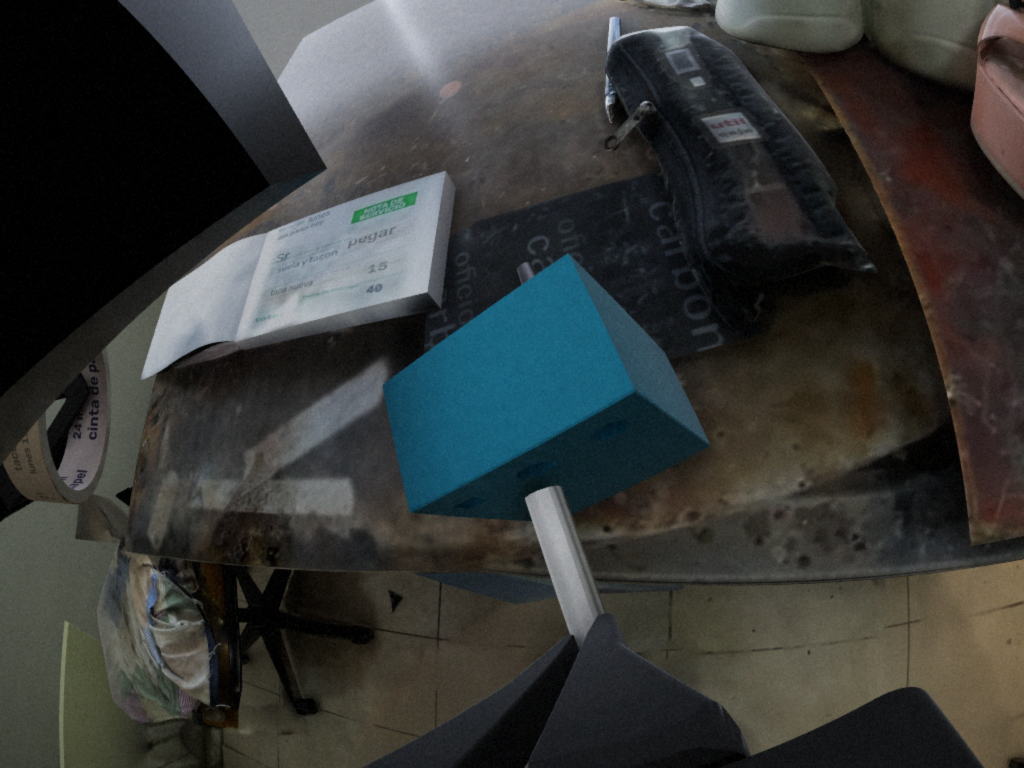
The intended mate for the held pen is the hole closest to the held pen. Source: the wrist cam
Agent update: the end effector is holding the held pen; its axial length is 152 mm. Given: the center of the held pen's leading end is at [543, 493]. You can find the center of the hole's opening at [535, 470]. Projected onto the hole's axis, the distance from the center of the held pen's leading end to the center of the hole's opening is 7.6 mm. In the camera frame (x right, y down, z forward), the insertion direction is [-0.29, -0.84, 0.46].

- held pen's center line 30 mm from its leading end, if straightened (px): [581, 604]
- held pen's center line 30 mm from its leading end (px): [581, 604]
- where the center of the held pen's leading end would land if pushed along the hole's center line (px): [534, 467]
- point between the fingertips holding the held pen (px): [597, 644]
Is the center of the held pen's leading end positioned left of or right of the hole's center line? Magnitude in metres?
0.0000 m
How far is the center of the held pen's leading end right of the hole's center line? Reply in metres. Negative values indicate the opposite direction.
0.0000
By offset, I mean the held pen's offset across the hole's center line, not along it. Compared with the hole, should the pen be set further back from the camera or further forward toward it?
Further back
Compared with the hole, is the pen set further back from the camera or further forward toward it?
Further forward
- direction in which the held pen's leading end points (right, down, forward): [-0.29, -0.84, 0.45]
